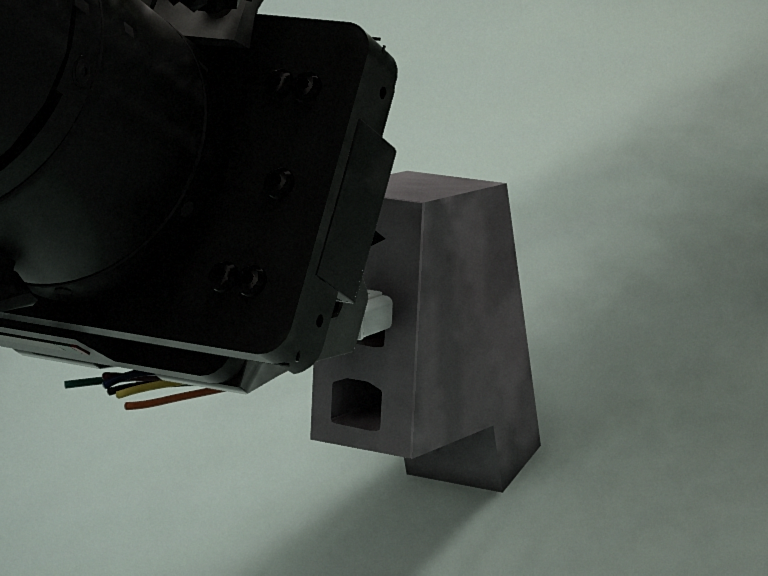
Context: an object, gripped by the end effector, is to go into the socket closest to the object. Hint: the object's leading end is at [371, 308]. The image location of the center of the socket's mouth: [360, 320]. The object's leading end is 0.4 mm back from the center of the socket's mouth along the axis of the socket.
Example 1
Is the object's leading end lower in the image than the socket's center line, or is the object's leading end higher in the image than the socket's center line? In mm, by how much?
2 mm higher
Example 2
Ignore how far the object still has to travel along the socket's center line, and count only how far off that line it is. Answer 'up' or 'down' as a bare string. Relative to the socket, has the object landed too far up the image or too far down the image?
up
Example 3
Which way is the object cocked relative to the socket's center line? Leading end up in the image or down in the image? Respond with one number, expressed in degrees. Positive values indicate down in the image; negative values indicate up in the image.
-1
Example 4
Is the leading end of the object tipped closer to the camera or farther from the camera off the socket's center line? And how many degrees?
0 deg
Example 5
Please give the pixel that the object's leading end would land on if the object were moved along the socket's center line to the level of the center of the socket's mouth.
[372, 308]
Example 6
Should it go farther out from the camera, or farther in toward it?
Farther out from the camera, 4 mm.
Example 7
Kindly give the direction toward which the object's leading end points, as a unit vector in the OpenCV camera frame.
[0.49, -0.16, 0.86]
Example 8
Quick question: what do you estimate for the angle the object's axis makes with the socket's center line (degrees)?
1
